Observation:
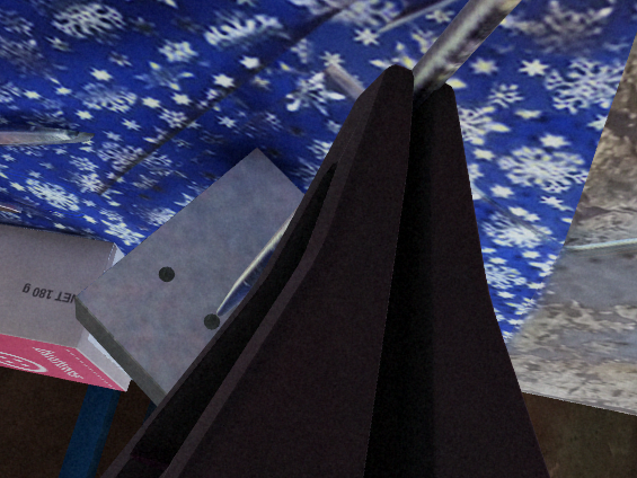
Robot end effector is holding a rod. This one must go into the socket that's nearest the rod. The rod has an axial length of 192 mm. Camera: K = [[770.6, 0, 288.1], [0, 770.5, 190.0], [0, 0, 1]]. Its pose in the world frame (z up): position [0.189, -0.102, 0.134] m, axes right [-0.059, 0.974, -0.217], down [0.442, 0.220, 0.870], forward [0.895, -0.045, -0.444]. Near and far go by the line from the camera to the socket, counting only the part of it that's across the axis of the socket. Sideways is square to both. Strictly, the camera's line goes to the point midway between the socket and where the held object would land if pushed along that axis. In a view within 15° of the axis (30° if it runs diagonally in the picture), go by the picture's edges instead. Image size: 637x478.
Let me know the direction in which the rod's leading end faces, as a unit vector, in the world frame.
[0.97, -0.23, 0.00]
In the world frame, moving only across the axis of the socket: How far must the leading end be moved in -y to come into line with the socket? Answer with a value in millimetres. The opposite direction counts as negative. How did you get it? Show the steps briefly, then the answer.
Move right ≈ -0.8 mm, along [0.17, 0.95, 0.26]
Move away from the camera ≈ 2.7 mm, along [0.05, 0.26, -0.96]
y: -0.8 × 0.95 + 2.7 × 0.26 = -0.1 mm
=> 0.1
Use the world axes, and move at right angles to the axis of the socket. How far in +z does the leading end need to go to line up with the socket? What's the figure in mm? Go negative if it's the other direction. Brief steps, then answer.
Move right ≈ -0.8 mm, along [0.17, 0.95, 0.26]
Move away from the camera ≈ 2.7 mm, along [0.05, 0.26, -0.96]
z: -0.8 × 0.26 + 2.7 × -0.96 = -2.8 mm
=> -2.8
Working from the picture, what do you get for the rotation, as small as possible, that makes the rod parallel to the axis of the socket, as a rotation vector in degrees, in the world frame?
[0, 0, 3]
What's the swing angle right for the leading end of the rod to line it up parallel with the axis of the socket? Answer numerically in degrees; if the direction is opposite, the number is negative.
3
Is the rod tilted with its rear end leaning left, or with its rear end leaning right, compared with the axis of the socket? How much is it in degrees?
Right, 3°
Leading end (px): (219, 314)
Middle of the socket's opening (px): (211, 321)
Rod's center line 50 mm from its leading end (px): (263, 264)
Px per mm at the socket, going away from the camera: 3.1
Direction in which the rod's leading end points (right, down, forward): [-0.29, 0.38, 0.88]
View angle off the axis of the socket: 16°
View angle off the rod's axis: 18°
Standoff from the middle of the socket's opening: 20.1 mm
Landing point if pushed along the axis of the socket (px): (209, 330)
